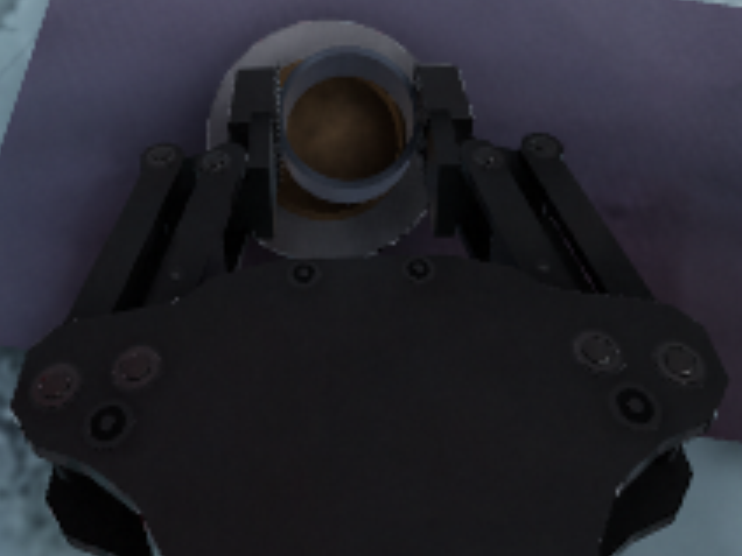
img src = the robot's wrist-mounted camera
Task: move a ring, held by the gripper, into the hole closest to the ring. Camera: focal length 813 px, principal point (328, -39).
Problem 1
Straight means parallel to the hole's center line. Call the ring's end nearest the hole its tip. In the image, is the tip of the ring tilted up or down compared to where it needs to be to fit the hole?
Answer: down
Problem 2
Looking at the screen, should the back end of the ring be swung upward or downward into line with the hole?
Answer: downward
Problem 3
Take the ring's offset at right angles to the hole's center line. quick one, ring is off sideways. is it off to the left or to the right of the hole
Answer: to the right
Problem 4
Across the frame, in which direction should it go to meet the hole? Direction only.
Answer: left
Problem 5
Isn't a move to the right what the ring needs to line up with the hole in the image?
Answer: No
